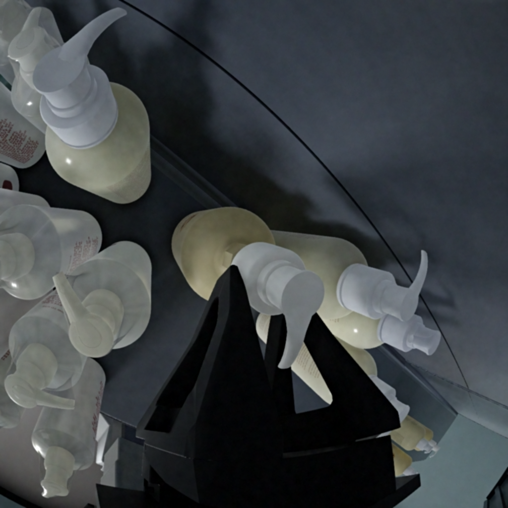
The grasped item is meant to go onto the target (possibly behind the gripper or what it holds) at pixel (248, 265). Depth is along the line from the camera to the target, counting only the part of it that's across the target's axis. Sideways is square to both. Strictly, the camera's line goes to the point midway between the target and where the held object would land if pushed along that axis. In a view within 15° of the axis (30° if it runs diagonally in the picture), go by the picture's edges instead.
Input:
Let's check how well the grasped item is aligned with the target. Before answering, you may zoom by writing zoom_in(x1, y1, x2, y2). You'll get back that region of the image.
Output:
zoom_in(190, 190, 330, 330)
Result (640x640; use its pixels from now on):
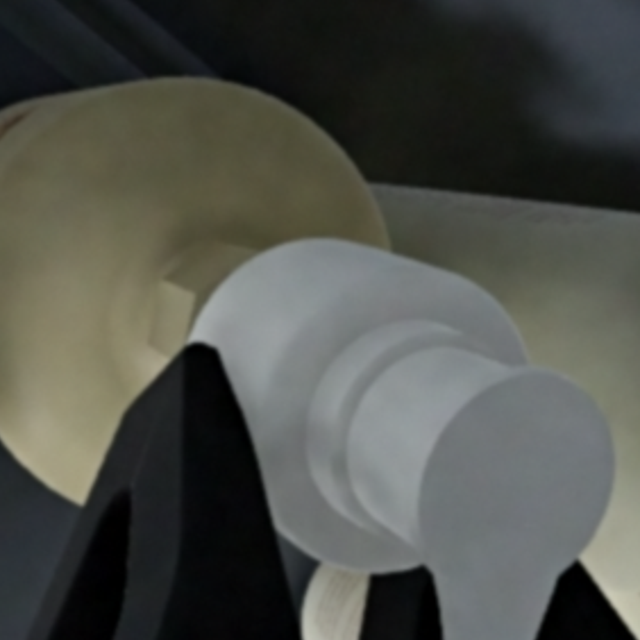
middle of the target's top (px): (268, 345)
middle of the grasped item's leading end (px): (315, 378)
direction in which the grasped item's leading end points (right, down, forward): [-0.37, -0.14, 0.92]
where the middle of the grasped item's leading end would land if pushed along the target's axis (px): (227, 334)
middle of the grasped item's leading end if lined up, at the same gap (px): (363, 390)

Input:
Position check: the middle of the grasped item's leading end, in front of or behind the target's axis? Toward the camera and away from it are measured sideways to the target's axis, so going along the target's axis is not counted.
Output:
in front

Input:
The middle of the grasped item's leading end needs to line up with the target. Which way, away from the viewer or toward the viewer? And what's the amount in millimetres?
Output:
5.7 mm away

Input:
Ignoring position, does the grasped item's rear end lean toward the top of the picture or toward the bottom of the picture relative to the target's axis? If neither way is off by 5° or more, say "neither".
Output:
neither
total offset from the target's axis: 5.8 mm
